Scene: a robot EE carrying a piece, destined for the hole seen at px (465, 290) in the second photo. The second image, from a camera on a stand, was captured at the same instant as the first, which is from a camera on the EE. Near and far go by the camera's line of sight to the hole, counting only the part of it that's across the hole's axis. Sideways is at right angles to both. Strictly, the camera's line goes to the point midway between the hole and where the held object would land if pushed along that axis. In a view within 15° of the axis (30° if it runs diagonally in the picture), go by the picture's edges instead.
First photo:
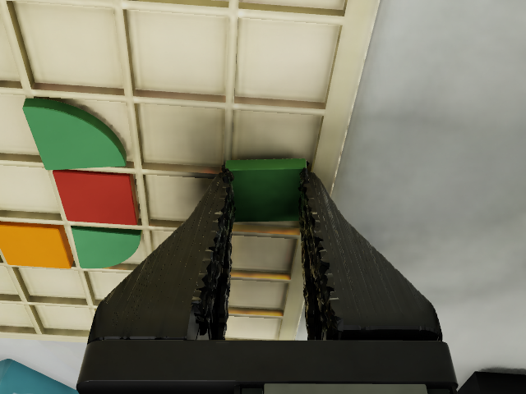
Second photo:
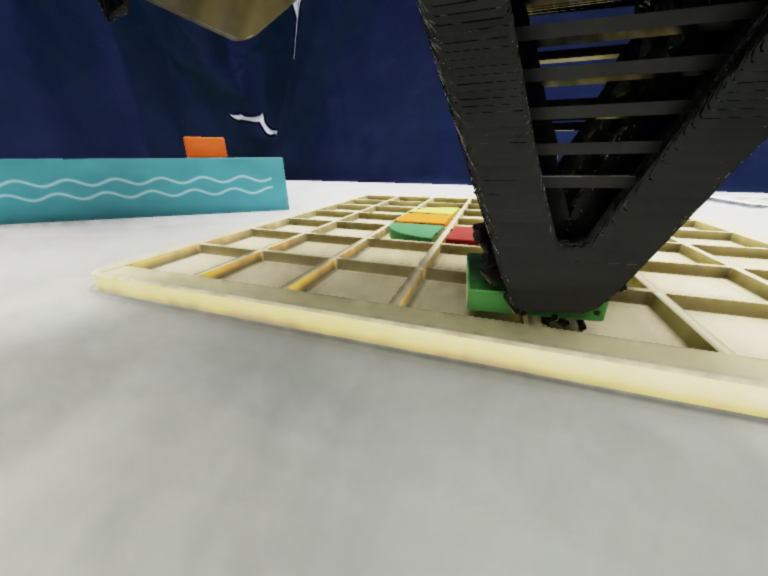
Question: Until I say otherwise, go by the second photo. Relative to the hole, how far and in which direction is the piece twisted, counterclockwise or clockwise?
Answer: It's twisted 6.1° counterclockwise.
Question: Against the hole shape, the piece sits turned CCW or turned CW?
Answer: CCW
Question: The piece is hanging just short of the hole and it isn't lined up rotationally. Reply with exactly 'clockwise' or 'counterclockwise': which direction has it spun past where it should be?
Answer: counterclockwise
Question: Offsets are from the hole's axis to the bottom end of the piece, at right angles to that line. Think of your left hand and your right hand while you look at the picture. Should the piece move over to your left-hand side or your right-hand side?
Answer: It should move over to the left-hand side.
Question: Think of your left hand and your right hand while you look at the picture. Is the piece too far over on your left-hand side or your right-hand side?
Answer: It's too far over on the right-hand side.
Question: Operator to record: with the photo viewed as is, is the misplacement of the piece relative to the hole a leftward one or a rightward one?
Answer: Rightward
